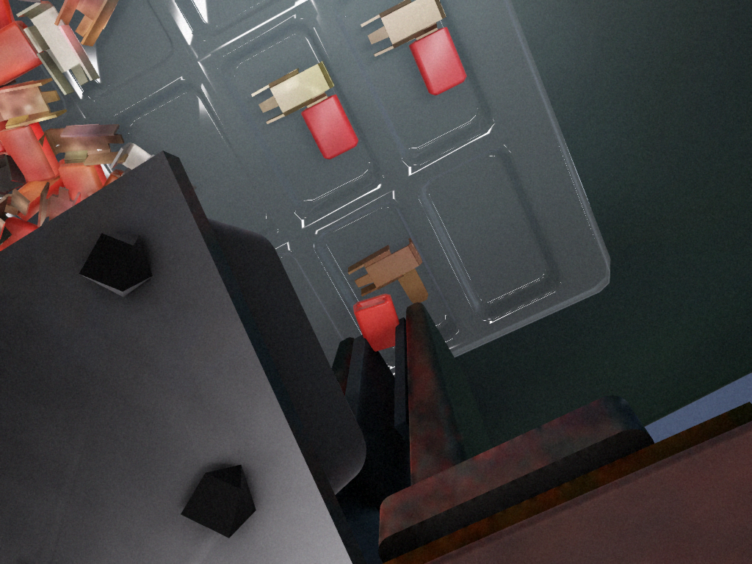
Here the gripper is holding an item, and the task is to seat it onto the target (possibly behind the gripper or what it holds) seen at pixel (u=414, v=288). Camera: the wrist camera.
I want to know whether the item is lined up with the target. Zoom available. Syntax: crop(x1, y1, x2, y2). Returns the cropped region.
crop(290, 220, 480, 410)
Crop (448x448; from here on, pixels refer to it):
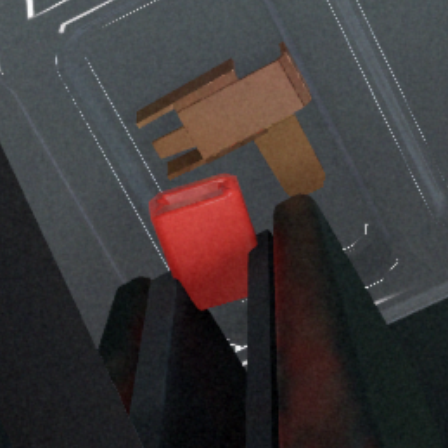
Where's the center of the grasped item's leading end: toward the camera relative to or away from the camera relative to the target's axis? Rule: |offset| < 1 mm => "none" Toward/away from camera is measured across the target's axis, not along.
away
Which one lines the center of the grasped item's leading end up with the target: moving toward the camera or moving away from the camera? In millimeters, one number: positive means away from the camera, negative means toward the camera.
-1
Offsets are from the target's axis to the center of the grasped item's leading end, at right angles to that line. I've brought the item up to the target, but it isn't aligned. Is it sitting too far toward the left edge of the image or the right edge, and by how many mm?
The left edge, 9 mm
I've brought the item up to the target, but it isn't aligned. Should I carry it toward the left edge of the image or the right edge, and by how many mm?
The right edge, 9 mm
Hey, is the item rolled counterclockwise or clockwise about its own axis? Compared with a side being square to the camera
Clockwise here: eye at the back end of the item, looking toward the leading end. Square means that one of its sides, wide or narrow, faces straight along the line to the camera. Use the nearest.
counterclockwise
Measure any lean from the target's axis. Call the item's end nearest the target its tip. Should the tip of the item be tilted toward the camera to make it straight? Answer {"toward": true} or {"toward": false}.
{"toward": false}
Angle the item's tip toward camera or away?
away
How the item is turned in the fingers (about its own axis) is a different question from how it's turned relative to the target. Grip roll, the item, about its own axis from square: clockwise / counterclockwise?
clockwise
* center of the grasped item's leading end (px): (208, 230)
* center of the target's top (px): (291, 160)
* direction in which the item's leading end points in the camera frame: [-0.09, -0.51, 0.85]
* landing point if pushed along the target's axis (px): (204, 186)
